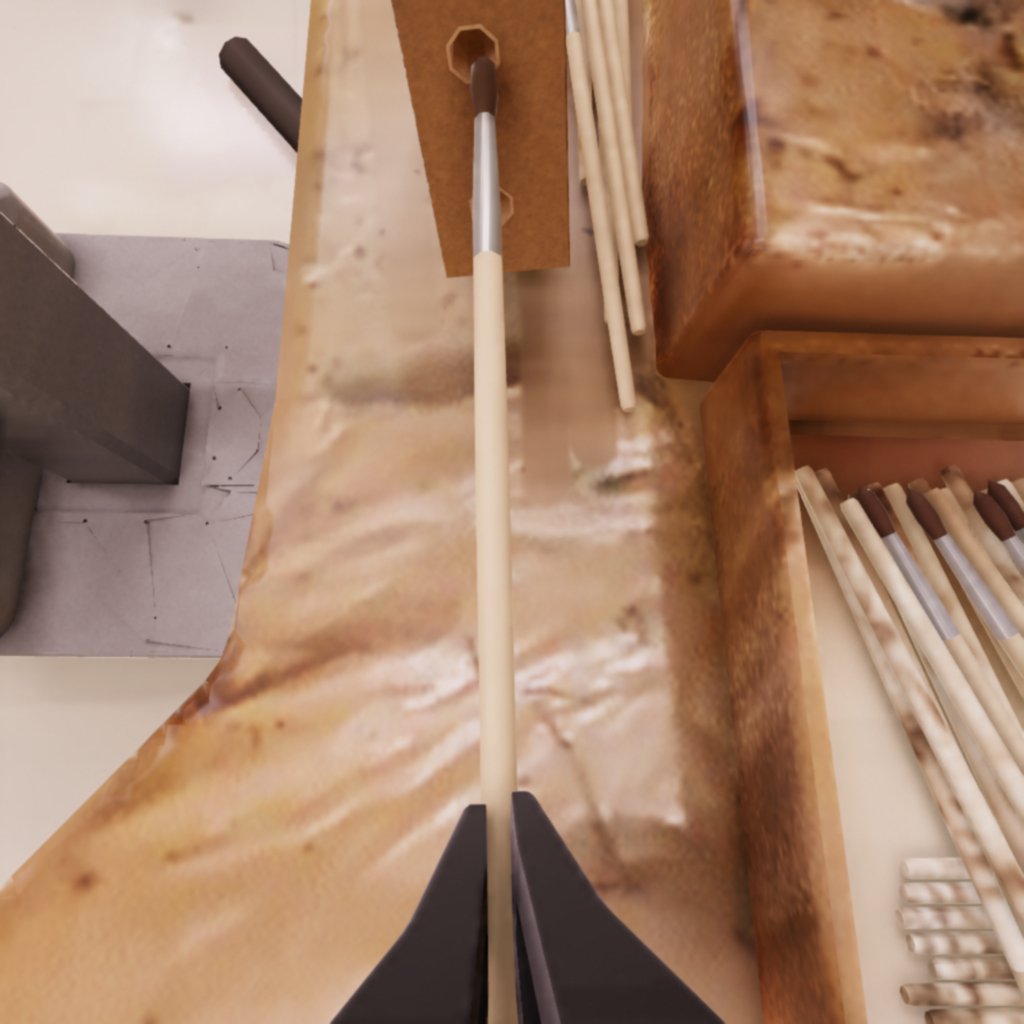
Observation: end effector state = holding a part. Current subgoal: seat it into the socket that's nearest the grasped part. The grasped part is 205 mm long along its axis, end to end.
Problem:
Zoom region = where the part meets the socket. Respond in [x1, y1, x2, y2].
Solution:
[410, 0, 560, 150]
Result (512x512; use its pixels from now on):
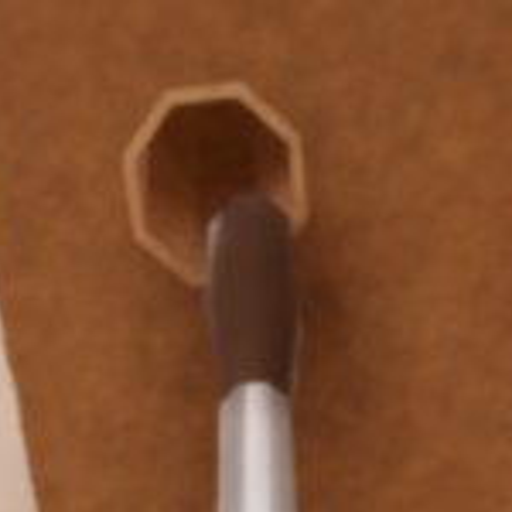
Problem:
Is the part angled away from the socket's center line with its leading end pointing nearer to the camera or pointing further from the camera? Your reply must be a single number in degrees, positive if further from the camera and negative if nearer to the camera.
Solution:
-17.7
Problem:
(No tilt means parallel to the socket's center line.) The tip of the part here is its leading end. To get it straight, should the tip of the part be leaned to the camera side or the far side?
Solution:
Lean it 17.7° to the far side.
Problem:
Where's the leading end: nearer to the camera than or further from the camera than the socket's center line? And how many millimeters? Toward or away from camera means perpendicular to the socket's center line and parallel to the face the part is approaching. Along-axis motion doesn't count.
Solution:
Nearer, 0.7 mm
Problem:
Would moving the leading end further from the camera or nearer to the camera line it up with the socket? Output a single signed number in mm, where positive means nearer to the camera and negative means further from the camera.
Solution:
-0.7
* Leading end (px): [250, 187]
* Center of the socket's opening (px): [215, 187]
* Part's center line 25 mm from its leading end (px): [258, 500]
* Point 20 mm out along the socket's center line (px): [215, 340]
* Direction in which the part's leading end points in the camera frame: [-0.03, -0.96, 0.27]
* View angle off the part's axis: 40.3 degrees
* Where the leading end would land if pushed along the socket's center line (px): [250, 177]
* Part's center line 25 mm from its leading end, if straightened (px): [254, 383]
